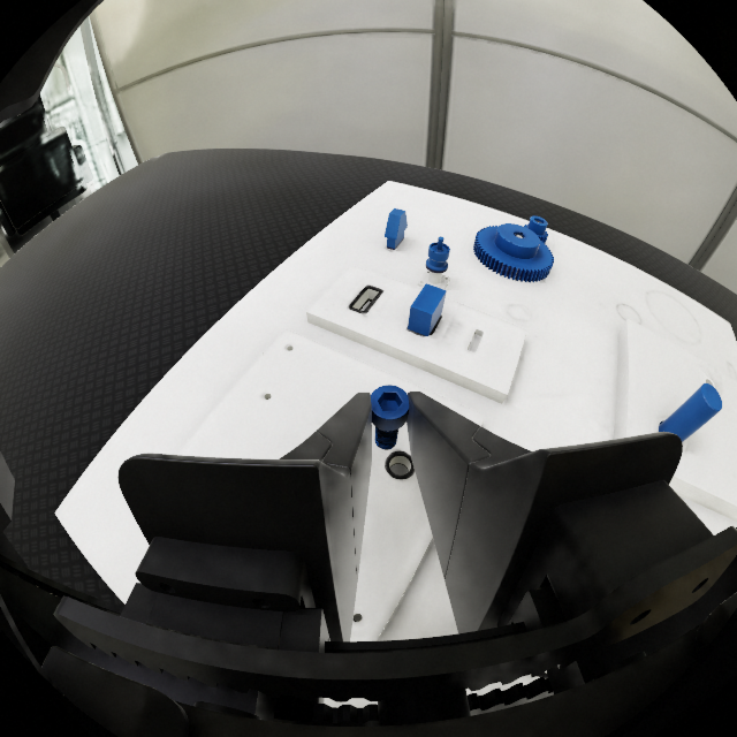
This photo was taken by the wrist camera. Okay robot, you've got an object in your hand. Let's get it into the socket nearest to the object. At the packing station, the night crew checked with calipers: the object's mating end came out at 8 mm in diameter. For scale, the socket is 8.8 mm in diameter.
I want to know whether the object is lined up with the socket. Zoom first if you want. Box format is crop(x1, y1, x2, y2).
crop(340, 380, 460, 500)
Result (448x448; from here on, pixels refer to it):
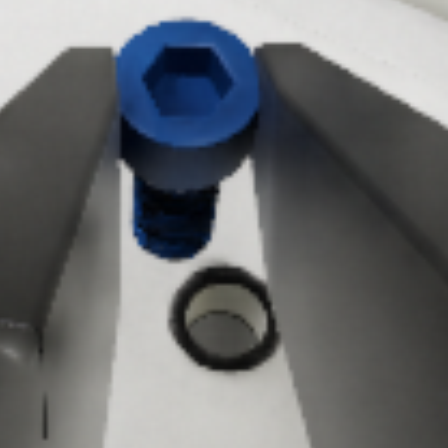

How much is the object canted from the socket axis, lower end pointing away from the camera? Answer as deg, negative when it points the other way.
0

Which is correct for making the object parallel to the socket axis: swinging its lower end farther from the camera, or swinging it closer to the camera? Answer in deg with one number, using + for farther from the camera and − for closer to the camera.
0

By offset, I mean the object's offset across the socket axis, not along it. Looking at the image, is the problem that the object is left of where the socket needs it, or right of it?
It's left of it.

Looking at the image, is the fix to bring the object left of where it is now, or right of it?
The fix is to bring it right.

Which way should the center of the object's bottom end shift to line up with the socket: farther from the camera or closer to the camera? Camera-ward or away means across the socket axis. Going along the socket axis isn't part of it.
closer

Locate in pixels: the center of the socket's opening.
(226, 318)

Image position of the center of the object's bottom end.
(172, 226)

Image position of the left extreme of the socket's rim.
(186, 312)

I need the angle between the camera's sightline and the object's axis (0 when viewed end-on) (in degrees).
25 deg

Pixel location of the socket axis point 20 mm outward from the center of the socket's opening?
(244, 240)

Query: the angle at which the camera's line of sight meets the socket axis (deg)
22 deg

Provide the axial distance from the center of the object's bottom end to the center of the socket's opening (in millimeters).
15.0 mm

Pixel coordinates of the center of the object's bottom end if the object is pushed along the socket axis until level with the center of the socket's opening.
(165, 285)

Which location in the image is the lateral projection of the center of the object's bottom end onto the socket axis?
(239, 262)

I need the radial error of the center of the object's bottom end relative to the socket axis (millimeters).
7.6 mm
